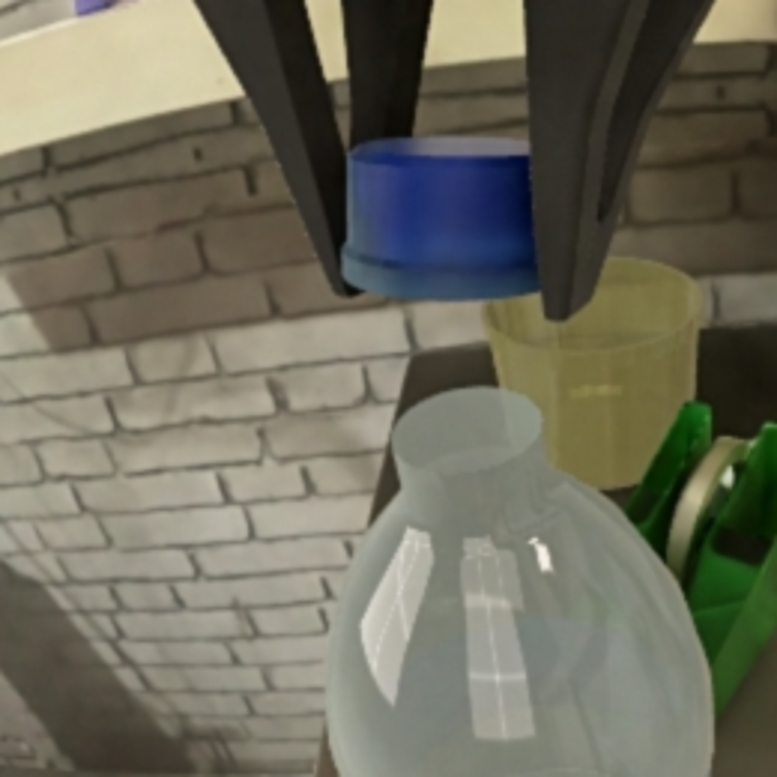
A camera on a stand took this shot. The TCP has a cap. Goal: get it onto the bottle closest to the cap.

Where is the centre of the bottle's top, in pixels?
(466, 427)

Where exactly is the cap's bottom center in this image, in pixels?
(453, 270)

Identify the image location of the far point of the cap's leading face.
(447, 246)

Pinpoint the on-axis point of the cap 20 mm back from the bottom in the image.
(456, 145)

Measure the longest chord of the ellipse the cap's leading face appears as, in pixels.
222 px

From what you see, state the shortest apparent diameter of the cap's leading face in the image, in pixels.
55 px

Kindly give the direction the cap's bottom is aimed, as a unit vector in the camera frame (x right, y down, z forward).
[-0.06, 0.91, 0.41]

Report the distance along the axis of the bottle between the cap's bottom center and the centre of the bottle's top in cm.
2.6 cm

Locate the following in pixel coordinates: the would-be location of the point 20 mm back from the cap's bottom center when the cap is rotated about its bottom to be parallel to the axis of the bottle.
(436, 150)

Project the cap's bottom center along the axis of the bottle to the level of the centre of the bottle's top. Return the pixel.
(476, 409)

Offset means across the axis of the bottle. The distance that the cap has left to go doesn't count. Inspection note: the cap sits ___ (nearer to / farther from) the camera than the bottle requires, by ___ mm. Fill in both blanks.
Farther from, 5 mm

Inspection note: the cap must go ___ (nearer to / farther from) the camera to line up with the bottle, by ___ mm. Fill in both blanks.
Nearer to, 5 mm

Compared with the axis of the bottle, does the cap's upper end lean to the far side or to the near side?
far side

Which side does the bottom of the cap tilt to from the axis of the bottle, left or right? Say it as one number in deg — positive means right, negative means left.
-9

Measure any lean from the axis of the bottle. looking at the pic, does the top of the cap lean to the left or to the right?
right
